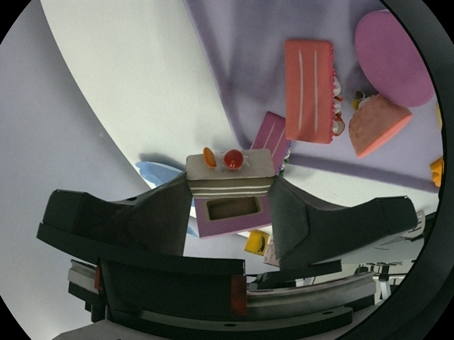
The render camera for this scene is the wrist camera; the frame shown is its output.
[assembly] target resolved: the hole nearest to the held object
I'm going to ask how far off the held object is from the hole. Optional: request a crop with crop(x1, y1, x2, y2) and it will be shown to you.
crop(170, 140, 280, 250)
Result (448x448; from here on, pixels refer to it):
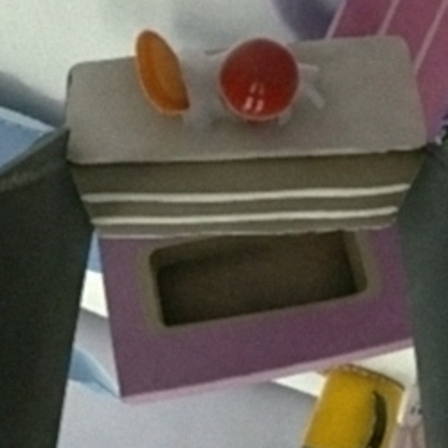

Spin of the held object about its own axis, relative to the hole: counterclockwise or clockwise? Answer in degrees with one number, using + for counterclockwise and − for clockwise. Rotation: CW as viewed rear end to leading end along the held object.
-8

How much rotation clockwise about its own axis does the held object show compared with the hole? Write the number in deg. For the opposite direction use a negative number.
8

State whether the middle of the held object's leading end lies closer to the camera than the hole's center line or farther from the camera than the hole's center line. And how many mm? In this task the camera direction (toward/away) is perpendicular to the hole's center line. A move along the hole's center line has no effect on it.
closer, 2 mm

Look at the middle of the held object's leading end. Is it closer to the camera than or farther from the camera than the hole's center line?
closer

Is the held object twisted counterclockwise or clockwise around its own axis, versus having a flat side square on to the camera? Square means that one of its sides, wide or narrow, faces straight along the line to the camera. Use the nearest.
counterclockwise

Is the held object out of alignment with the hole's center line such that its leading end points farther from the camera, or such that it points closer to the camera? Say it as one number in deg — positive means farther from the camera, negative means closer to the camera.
-3

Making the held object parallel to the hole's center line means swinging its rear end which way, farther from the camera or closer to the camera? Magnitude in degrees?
closer, 3°

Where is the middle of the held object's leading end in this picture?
x=240, y=183

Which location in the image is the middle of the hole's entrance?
x=257, y=270

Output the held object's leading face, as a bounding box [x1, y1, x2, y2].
[93, 126, 384, 239]

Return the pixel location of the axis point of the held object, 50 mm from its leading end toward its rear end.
x=245, y=47

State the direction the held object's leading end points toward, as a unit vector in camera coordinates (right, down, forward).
[-0.01, 0.51, 0.86]

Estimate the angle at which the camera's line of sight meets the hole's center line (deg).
16°

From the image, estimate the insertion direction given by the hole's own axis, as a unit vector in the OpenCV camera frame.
[0.02, 0.46, 0.89]

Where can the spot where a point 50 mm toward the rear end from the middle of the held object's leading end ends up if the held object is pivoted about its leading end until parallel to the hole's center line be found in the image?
x=237, y=61

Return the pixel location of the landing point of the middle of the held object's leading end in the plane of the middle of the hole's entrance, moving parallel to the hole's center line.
x=241, y=275
